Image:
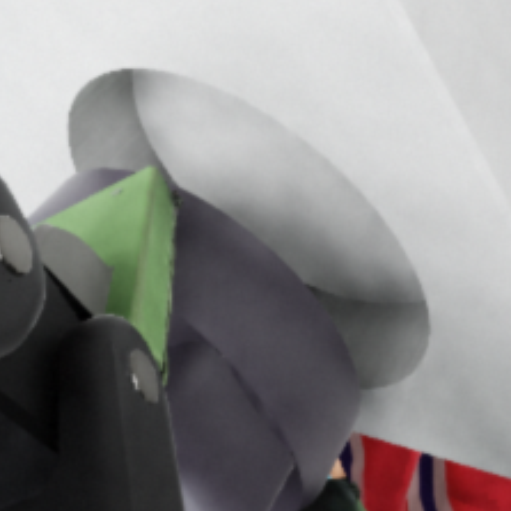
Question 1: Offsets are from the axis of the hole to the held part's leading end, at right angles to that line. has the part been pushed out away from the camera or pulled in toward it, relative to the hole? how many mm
pushed out away from the camera, 22 mm
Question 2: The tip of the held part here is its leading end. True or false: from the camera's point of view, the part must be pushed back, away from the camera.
False
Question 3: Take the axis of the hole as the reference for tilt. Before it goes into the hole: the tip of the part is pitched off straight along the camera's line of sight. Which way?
Away from the lens
